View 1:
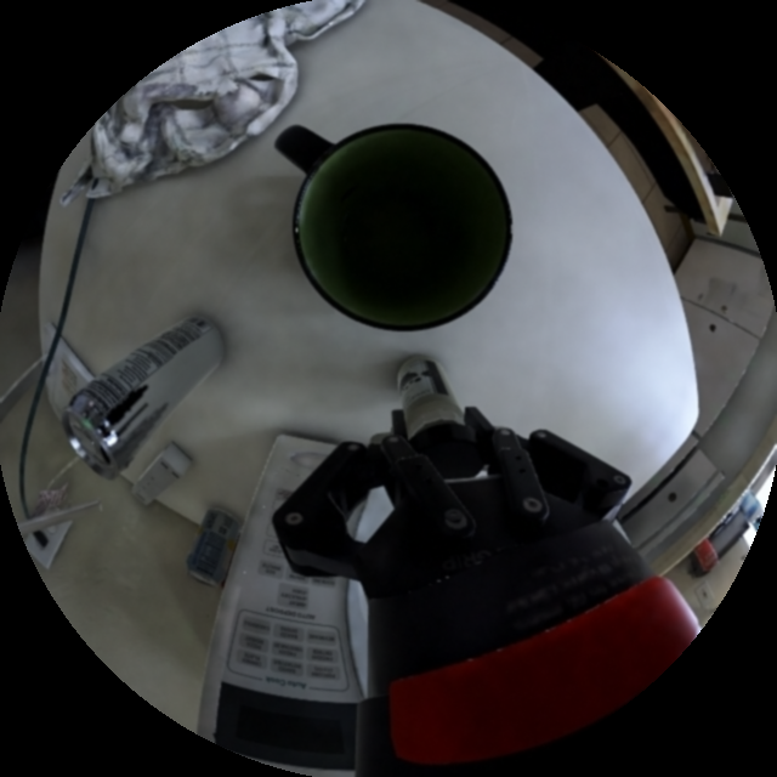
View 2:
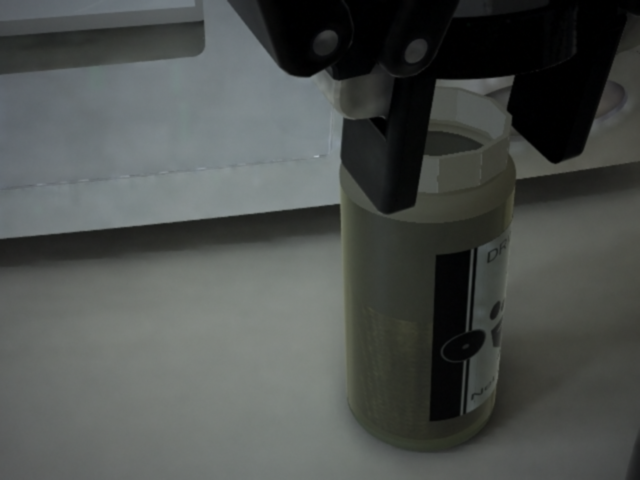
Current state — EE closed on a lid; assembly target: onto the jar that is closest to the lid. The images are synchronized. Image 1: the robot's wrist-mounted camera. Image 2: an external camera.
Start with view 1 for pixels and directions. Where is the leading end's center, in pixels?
x=442, y=451

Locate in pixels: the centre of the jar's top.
x=439, y=441

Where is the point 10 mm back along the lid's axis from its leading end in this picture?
x=445, y=465

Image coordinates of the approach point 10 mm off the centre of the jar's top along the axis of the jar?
x=442, y=452

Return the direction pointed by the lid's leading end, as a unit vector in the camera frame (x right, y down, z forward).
[-0.03, -0.61, 0.79]

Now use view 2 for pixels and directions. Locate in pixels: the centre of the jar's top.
x=428, y=119

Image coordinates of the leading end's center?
x=471, y=47

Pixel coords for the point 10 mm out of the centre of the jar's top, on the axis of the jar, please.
x=429, y=79

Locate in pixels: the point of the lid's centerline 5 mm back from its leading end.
x=471, y=24

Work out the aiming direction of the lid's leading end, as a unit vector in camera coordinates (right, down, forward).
[0.09, 0.88, 0.46]

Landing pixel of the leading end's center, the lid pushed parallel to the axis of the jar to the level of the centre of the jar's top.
x=466, y=134

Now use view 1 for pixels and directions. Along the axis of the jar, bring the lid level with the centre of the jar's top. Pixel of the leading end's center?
x=436, y=428

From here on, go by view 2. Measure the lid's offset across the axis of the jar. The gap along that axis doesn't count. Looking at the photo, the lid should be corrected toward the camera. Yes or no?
No

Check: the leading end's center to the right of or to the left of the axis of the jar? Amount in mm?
Right, 9 mm

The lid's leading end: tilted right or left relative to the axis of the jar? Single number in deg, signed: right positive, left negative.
4

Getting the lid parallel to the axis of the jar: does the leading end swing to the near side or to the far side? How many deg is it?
Far side, 6°

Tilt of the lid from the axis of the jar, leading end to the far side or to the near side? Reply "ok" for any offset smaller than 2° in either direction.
Near side
